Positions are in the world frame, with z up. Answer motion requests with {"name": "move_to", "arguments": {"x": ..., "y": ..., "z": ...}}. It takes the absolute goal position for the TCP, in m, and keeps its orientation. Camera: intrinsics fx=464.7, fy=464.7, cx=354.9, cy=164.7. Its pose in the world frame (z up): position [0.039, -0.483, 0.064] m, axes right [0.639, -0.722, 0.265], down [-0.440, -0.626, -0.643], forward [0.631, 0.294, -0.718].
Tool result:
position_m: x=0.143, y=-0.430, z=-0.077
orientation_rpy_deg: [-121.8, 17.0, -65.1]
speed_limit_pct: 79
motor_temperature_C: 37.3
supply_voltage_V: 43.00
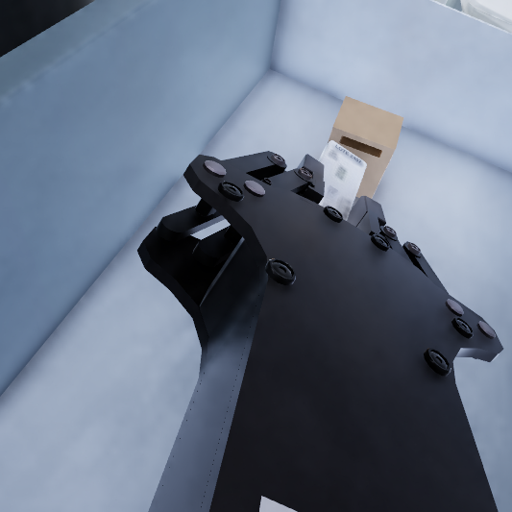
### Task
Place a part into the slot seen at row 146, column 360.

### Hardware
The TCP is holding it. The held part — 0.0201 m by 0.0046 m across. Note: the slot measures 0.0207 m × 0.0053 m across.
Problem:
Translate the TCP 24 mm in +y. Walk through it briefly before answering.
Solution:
Now at x=0.143, y=-0.430, z=-0.077
Move by x=0.000, y=0.024, z=0.000
x: 0.143 + 0.000 = 0.143
y: -0.430 + 0.024 = -0.406
z: -0.077 + 0.000 = -0.077
=> {"name": "move_to", "arguments": {"x": 0.143, "y": -0.406, "z": -0.077}}
